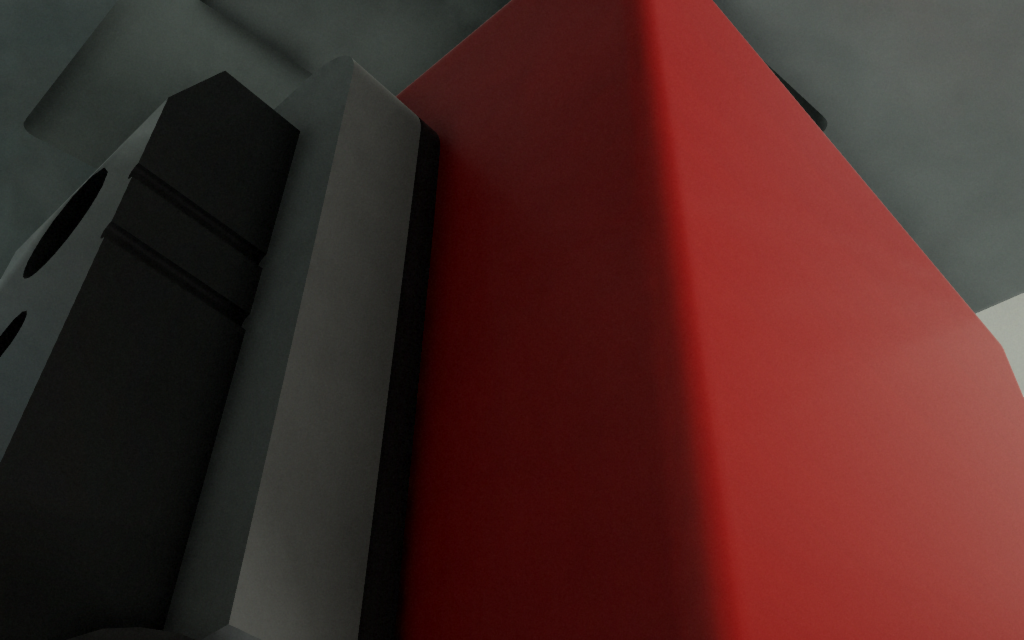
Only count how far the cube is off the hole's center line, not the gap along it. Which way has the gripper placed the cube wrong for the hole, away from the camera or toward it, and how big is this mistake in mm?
Away from the camera, 1.4 mm.
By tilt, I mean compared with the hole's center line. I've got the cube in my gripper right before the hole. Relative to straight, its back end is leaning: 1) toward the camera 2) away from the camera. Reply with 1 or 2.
1
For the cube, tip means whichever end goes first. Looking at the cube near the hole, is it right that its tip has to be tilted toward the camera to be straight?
Yes
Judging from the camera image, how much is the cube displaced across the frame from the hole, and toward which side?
14.2 mm toward the right
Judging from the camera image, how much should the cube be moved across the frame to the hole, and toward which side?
14.2 mm toward the left
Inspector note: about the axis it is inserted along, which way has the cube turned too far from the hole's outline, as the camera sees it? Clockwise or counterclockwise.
clockwise
